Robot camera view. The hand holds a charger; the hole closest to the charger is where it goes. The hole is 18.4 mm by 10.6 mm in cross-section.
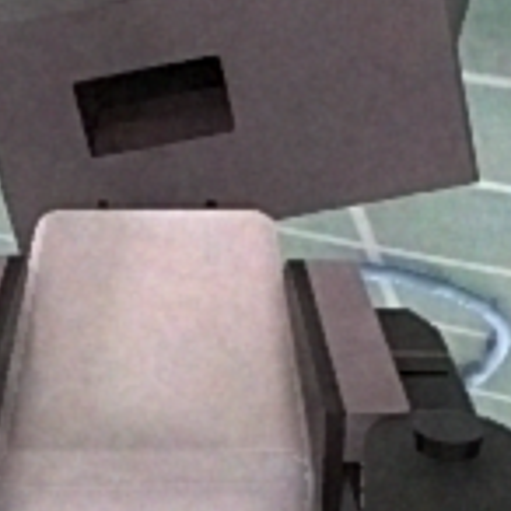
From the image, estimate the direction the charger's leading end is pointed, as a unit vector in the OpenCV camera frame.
[-0.02, -0.29, 0.96]
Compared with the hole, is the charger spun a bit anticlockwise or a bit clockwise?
clockwise
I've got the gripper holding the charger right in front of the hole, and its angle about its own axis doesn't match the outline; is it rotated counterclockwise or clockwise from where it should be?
It's rotated 13° clockwise from where it should be.
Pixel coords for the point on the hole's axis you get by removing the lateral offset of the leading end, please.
(151, 146)
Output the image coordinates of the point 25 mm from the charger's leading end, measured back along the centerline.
(155, 324)
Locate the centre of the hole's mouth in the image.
(154, 107)
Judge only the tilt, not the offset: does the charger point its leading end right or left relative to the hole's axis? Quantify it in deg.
left, 1 degree
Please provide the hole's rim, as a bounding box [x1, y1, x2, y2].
[70, 53, 237, 159]
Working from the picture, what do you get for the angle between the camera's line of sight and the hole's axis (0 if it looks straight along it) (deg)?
25 degrees
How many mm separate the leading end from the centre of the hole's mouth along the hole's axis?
11 mm
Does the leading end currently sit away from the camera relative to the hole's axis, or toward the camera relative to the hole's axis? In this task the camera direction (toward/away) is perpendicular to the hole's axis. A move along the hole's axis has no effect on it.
away
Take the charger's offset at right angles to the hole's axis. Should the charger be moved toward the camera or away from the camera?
toward the camera
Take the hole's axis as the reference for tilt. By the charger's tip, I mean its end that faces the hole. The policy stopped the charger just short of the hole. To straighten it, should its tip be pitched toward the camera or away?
Its tip should be pitched toward the camera.
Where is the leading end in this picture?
(156, 223)
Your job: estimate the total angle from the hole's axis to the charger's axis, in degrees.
5 degrees
